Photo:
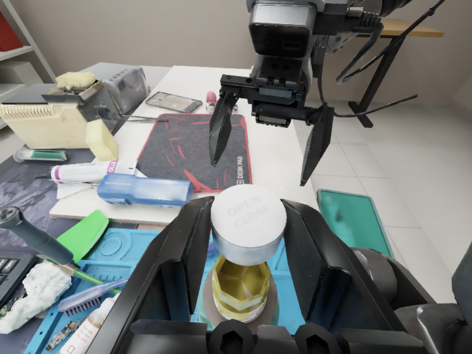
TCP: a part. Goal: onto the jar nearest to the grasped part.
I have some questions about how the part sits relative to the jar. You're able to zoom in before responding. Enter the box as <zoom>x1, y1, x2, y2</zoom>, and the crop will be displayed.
<zoom>130, 150, 310, 330</zoom>
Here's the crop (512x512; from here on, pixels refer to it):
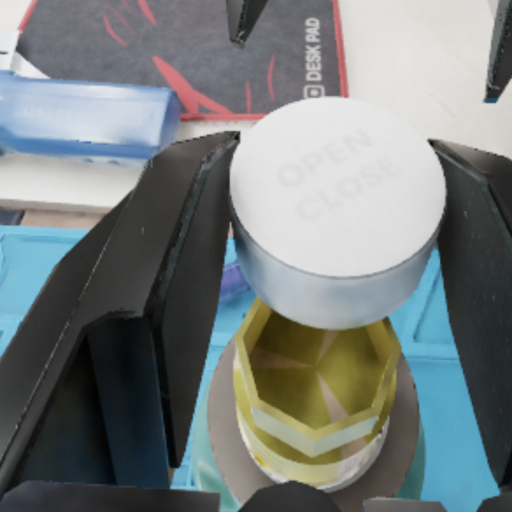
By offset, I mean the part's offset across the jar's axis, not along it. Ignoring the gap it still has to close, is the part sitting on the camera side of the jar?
No
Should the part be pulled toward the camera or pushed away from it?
pulled
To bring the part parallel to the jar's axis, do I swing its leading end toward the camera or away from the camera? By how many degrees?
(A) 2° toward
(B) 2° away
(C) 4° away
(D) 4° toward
B
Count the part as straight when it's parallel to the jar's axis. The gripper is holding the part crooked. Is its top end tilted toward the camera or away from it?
away
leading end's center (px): (331, 230)
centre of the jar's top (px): (317, 342)
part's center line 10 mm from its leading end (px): (334, 199)
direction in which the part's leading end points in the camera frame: [-0.02, 0.72, 0.70]
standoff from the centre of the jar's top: 16.2 mm
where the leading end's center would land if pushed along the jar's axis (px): (326, 270)
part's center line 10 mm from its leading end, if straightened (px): (334, 200)
